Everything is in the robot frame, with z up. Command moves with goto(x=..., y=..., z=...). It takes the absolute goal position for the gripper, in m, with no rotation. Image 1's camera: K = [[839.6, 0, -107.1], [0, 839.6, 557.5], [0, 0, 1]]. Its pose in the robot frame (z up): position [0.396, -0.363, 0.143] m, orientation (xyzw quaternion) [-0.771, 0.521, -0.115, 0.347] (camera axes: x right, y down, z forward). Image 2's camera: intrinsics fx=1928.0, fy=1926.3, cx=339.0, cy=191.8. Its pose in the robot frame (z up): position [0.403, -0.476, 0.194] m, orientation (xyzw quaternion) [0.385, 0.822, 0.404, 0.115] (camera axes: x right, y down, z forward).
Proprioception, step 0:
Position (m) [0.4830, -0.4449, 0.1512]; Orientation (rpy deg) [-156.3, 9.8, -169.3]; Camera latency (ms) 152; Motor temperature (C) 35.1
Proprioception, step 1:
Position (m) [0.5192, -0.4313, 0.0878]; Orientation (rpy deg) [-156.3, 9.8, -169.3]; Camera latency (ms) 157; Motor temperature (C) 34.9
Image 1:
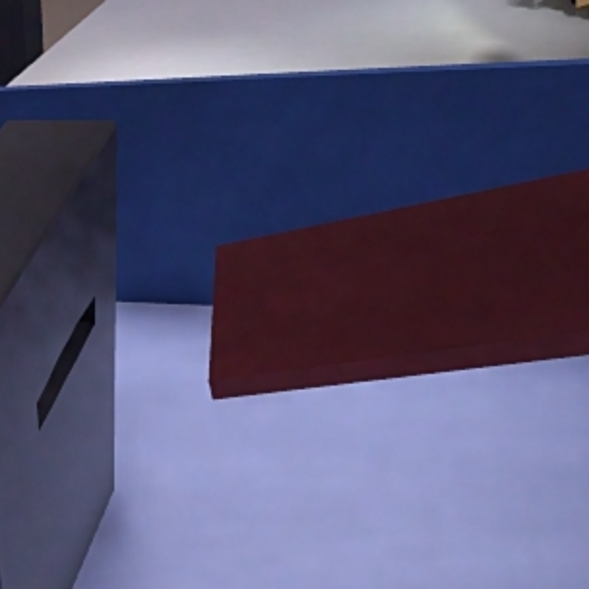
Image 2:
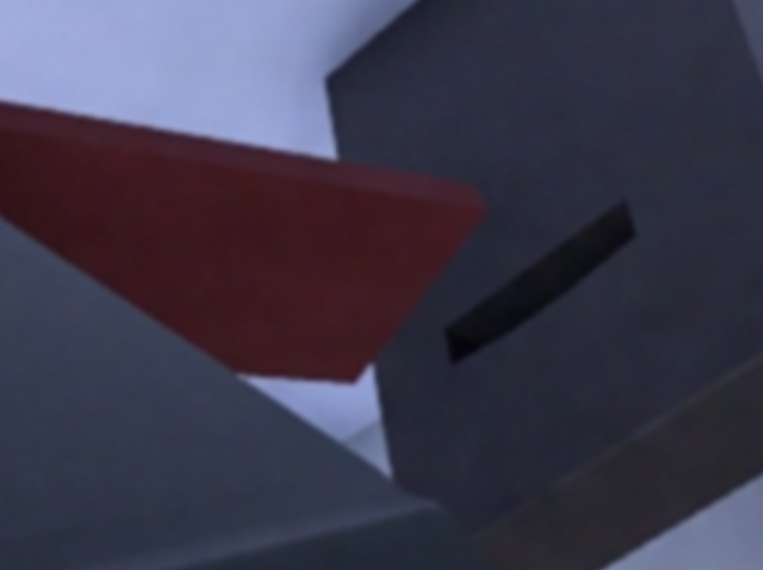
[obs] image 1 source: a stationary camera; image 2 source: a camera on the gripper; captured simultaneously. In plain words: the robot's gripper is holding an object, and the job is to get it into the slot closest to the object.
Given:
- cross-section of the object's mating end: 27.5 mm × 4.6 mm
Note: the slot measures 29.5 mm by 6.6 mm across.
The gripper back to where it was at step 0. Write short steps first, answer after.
Now at [0.5192, -0.4313, 0.0878]
Move by [-0.0362, -0.0136, 0.0634]
x: 0.5192 - 0.0362 = 0.4830
y: -0.4313 - 0.0136 = -0.4449
z: 0.0878 + 0.0634 = 0.1512
Answer: goto(x=0.4830, y=-0.4449, z=0.1512)
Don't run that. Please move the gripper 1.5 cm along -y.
goto(x=0.5192, y=-0.4463, z=0.0878)
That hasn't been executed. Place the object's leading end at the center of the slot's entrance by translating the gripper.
goto(x=0.5183, y=-0.4096, z=0.0787)
